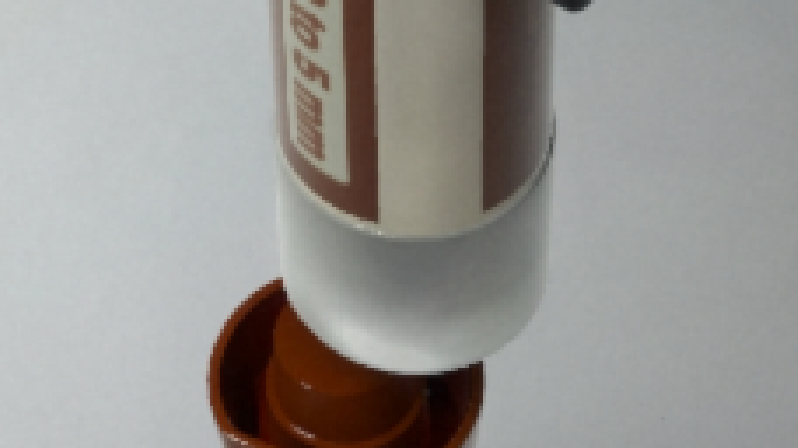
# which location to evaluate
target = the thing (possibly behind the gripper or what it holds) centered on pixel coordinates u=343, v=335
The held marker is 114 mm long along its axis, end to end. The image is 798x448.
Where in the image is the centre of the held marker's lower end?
(415, 260)
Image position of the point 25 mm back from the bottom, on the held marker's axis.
(412, 42)
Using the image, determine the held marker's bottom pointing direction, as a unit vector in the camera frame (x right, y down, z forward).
[0.13, 0.62, 0.77]
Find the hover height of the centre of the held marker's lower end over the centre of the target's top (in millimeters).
3.0 mm
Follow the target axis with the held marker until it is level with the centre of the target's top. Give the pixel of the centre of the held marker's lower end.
(416, 285)
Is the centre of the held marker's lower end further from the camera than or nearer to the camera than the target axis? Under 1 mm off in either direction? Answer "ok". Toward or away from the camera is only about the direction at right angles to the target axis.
Further
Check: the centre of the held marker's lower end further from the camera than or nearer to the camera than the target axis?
Further
